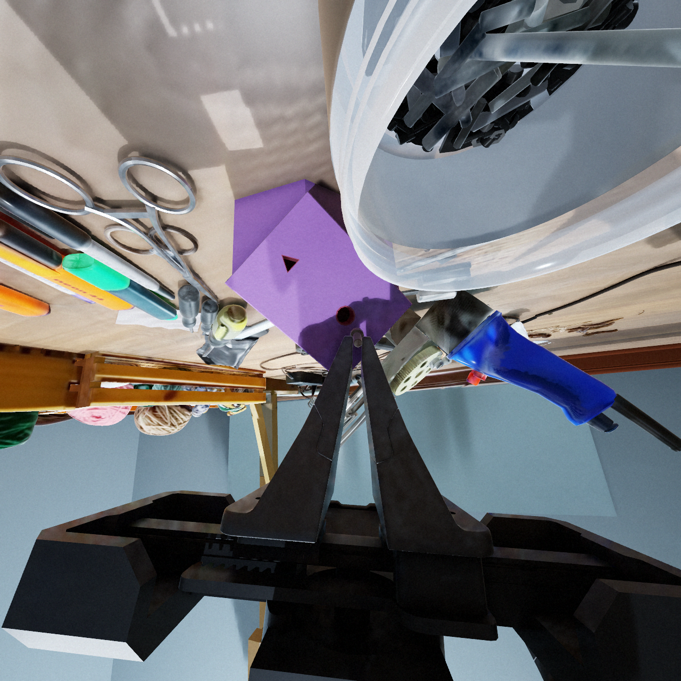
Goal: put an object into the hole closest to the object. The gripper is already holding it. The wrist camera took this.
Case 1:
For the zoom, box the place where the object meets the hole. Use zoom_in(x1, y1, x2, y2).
zoom_in(300, 270, 400, 370)
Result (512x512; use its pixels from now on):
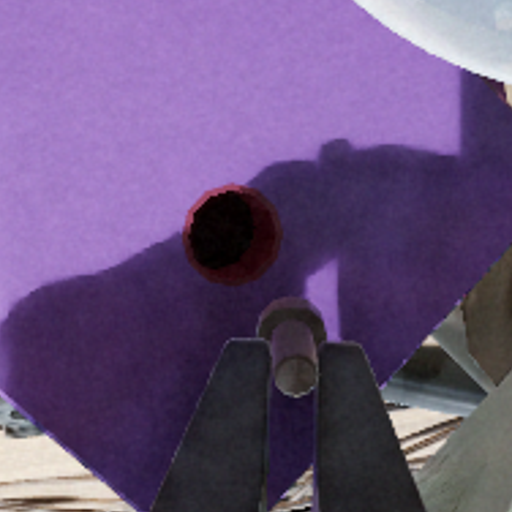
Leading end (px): (290, 327)
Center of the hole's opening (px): (232, 235)
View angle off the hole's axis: 13.1 deg
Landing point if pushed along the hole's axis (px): (265, 312)
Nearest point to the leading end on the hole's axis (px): (255, 244)
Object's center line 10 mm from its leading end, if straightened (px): (319, 344)
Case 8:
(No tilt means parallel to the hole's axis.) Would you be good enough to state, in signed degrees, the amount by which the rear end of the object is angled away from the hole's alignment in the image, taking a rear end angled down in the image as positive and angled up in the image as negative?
+5.9°
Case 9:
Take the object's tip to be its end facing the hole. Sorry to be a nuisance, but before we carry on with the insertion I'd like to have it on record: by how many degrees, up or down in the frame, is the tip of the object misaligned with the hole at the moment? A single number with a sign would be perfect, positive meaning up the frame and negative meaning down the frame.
+5.9°
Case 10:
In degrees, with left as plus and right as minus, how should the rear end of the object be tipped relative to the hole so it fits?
-13.0°
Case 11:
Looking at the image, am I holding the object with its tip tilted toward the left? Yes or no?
No
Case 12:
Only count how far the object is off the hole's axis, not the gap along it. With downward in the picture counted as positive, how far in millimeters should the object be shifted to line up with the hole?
-8.2 mm
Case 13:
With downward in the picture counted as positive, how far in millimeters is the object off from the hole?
+8.2 mm
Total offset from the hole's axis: 9.0 mm
